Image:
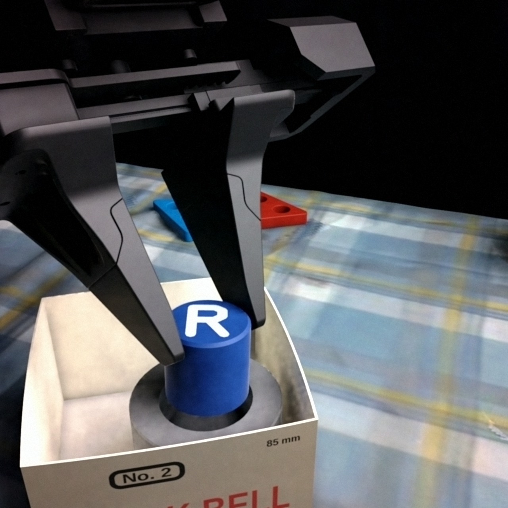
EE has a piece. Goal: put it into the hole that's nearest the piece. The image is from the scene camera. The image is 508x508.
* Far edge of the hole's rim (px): (204, 366)
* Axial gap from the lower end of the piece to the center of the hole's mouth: 2.7 mm
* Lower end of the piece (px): (207, 391)
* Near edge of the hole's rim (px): (207, 431)
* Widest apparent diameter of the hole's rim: 94 px
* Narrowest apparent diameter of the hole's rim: 64 px
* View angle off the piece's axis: 50.9°
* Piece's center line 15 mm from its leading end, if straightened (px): (205, 356)
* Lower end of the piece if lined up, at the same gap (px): (205, 391)
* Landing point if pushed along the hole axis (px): (207, 397)
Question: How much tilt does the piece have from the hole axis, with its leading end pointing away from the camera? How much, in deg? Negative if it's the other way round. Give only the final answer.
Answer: -3.0
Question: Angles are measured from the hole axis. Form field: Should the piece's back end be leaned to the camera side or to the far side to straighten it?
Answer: The back end should be leaned 3.0° to the camera side.
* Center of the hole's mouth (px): (206, 397)
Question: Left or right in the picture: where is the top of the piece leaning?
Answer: Right
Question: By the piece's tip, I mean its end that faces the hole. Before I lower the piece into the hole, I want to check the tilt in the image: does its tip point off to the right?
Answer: No
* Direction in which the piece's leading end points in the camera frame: [-0.03, 0.89, 0.45]
